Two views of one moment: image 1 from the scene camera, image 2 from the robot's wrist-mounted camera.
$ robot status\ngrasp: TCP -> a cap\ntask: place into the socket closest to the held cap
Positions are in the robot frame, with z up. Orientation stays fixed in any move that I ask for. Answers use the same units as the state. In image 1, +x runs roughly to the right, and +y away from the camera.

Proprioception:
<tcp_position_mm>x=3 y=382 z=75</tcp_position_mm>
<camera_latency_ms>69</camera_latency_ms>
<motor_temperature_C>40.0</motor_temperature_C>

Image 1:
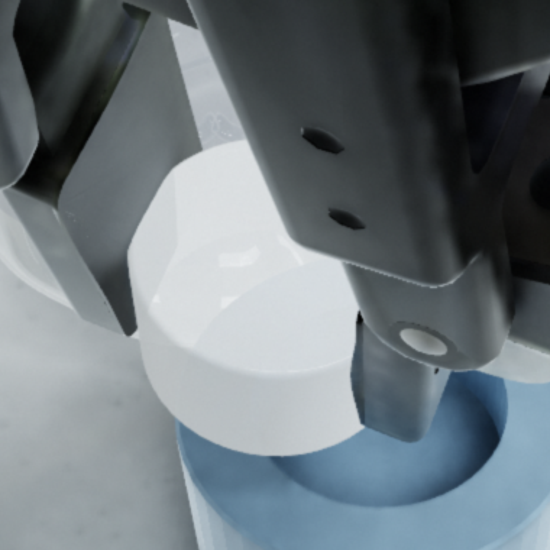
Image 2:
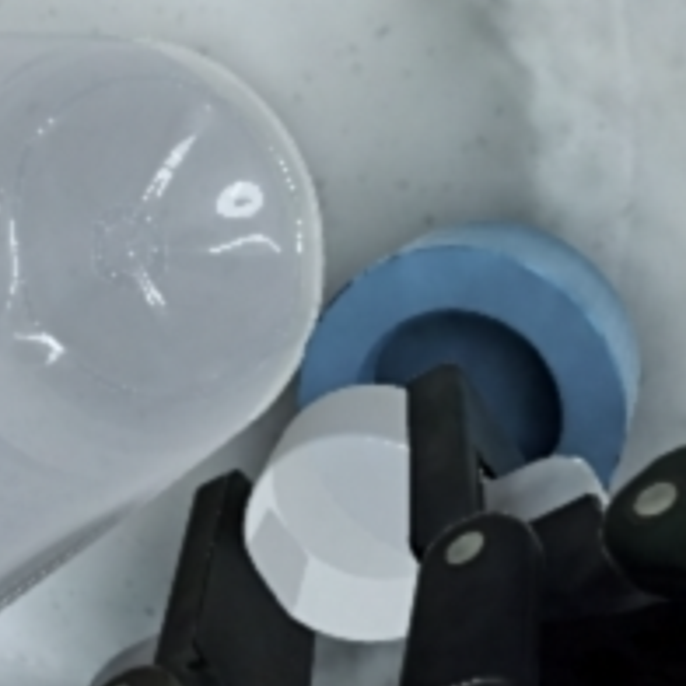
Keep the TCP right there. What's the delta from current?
x=0 y=0 z=0
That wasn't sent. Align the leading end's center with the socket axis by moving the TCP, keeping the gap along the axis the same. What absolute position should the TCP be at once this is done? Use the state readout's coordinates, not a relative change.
x=15 y=380 z=75
